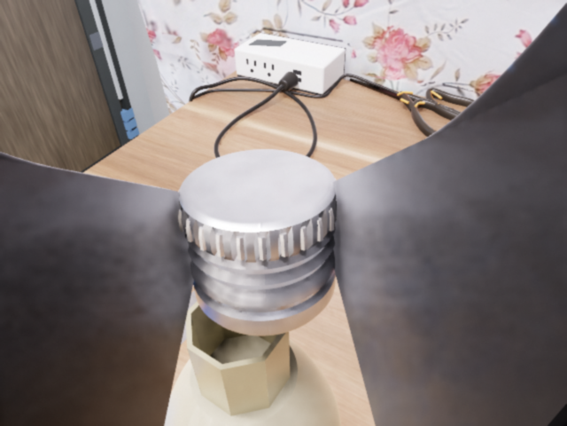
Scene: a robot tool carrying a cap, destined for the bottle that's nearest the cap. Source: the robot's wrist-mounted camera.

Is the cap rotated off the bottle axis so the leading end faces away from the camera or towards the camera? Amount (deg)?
towards, 7.4 degrees
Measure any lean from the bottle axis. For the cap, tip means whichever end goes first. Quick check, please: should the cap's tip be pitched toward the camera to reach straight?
No
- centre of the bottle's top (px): x=236, y=320
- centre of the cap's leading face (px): x=265, y=284
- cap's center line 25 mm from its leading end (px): x=258, y=196
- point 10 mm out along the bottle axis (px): x=232, y=297
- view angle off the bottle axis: 35.1 degrees
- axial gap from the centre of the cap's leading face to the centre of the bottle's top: 14.0 mm
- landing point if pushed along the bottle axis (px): x=268, y=318
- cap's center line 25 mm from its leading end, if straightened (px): x=259, y=205
